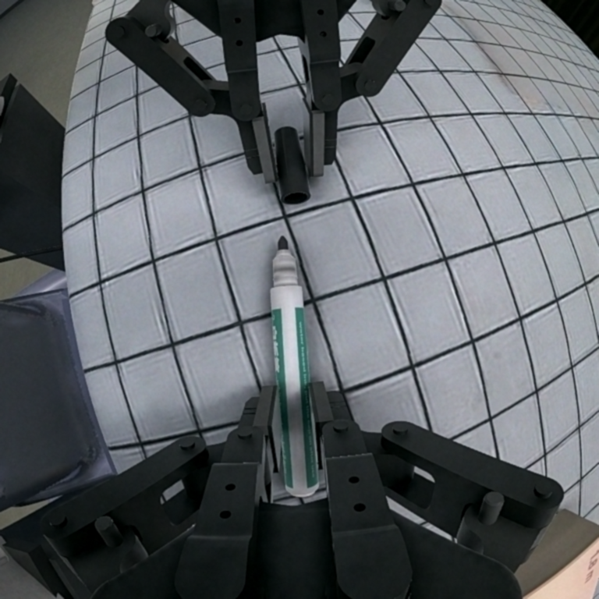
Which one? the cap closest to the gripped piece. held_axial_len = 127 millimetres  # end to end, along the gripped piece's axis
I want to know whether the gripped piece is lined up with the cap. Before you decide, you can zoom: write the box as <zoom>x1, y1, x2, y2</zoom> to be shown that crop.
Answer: <zoom>230, 150, 360, 280</zoom>
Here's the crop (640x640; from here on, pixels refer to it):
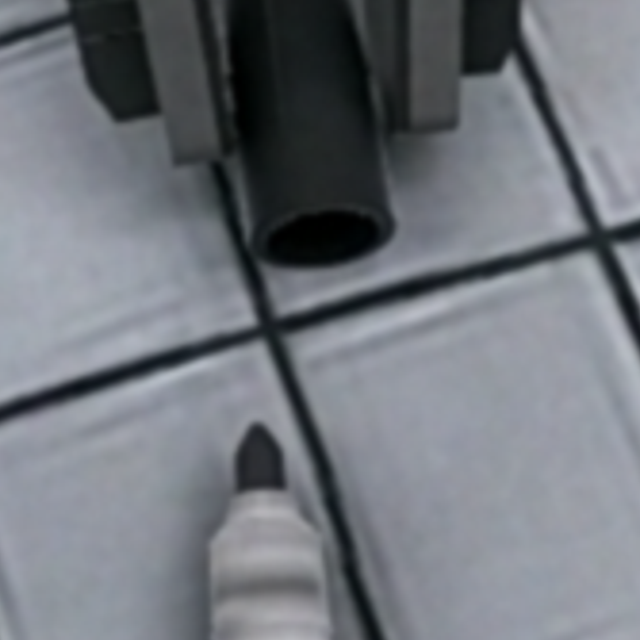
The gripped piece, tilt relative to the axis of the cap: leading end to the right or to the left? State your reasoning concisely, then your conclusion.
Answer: Leading end at [256, 423]
20 mm back along its center line: [270, 619]
If it were straight, that would be at [282, 617]
The difference has a component of 12.3 px to the left
At about 10.41 px/mm, that's 12.3 / 10.41 = 1.2 mm
Its tail end leans asin(1.2 / 20) = 3° that way, so its leading end points to the right
Answer: right
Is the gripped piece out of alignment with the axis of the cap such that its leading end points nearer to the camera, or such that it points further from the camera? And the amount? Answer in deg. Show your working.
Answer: If it were straight, the gripped piece would be seen about 70° from end-on
It's seen about 71° from end-on
Its tail end leans 71 - 70 = 1° further from the camera, so its leading end points nearer to the camera
Answer: 1° nearer
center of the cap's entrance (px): [322, 238]
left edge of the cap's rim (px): [264, 246]
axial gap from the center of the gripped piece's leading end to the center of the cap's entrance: 19.9 mm
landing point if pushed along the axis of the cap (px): [233, 246]
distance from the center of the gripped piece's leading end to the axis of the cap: 9.3 mm
